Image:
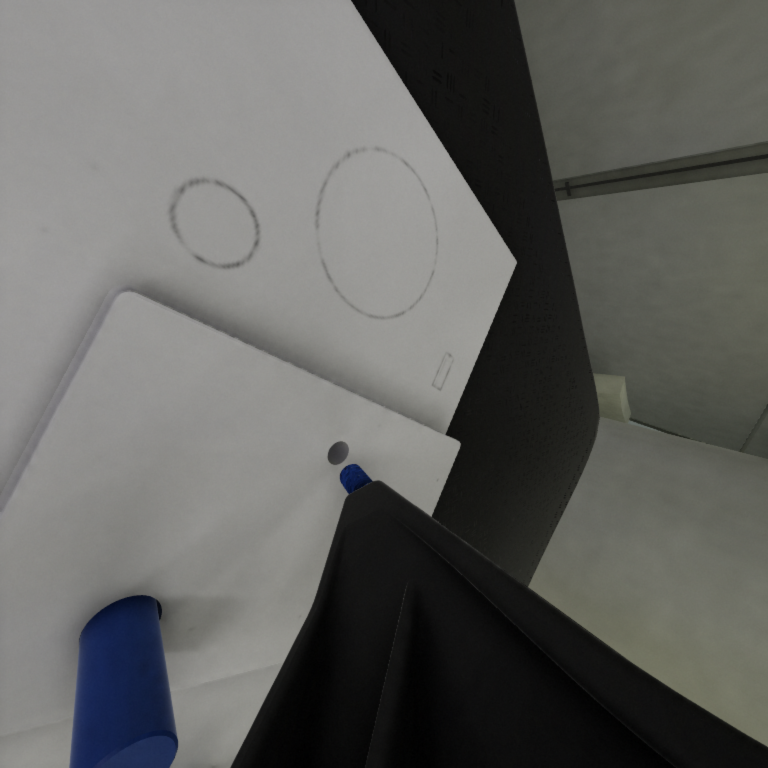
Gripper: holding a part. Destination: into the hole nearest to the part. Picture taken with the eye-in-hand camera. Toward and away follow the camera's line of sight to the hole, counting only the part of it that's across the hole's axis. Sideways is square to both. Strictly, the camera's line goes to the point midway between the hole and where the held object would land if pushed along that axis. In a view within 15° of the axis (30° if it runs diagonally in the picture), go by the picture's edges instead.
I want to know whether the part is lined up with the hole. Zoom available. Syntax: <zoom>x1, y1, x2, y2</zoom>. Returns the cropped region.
<zoom>280, 410, 380, 510</zoom>
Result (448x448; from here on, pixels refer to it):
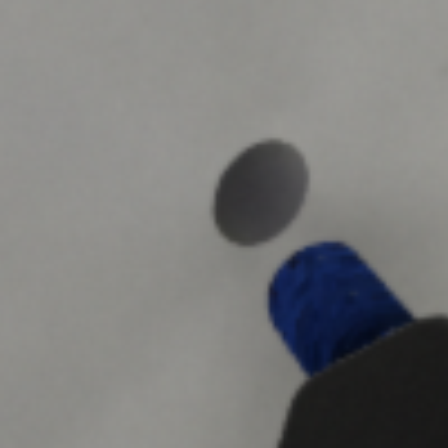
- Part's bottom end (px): (317, 290)
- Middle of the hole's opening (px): (263, 193)
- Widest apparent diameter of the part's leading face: 111 px
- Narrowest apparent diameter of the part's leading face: 94 px
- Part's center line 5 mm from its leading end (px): (338, 317)
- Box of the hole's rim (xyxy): [215, 141, 308, 245]
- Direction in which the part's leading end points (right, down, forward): [-0.40, -0.14, 0.91]
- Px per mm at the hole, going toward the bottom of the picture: 12.5
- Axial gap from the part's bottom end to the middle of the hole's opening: 11.6 mm
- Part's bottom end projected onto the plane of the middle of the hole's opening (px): (237, 230)
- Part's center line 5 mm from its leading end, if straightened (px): (355, 319)
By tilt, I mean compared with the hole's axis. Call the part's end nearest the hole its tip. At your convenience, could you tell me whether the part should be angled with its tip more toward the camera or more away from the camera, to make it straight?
Toward
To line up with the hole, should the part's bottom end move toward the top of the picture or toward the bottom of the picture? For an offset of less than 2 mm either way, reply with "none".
Up
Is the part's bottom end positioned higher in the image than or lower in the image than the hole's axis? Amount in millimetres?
Lower, 3.6 mm
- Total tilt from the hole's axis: 17 deg
